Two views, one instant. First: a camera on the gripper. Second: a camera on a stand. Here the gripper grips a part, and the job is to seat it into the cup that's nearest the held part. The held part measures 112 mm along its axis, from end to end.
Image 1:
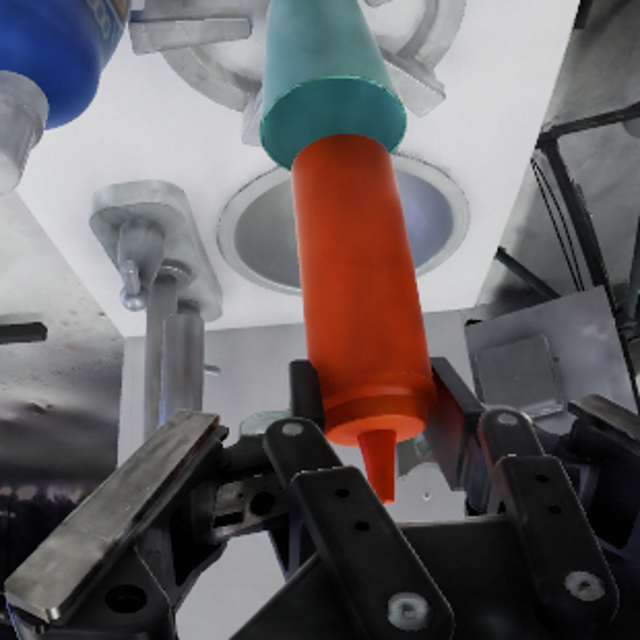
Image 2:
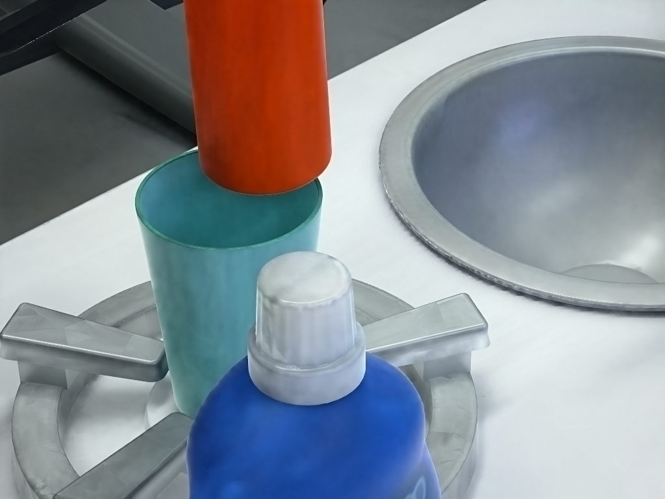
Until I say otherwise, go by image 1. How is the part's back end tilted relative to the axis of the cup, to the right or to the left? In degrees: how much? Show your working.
Leading end at (341, 168)
50 mm back along its center line: (359, 294)
If it were straight, that would be at (358, 297)
The difference has a component of 1.3 px to the right
At about 3.36 px/mm, that's 1.3 / 3.36 = 0.4 mm
Its back end leans asin(0.4 / 50) = 0° that way
Answer: 0°

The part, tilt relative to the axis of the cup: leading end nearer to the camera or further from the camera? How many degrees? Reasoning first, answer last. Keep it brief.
If it were straight, the part would be seen about 50° from end-on
It's seen about 48° from end-on
Its back end leans 50 - 48 = 2° nearer to the camera, so its leading end points further from the camera
Answer: 2° further

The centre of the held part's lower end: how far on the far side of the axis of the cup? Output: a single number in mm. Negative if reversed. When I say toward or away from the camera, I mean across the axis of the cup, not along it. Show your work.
Image 1: leading end at (341, 168), cup at (333, 131)
Image 2: leading end at (265, 158), cup at (228, 195)
Let g be the gap along the axis, d the offset away from image 1's camera, and s the offset to the right in image 1
s ≈ 0.7 mm
In image 1 it looks 13.0 mm out along the axis: 0.73 g + 0.69 d = 13.0
In image 2 it looks 10.2 mm across the axis (right is positive): 0.72 d - 0.69 s = 10.2
Solving: g = 3.8 mm, d = 14.8 mm
Answer: 14.8

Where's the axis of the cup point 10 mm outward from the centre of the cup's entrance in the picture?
(337, 153)

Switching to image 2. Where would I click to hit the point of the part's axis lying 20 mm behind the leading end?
(260, 94)

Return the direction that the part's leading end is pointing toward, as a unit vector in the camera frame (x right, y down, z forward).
[0.04, 0.79, 0.61]

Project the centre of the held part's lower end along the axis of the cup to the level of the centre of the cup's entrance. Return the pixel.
(266, 170)

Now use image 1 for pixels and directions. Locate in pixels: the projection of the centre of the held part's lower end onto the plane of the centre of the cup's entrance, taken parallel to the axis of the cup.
(340, 159)
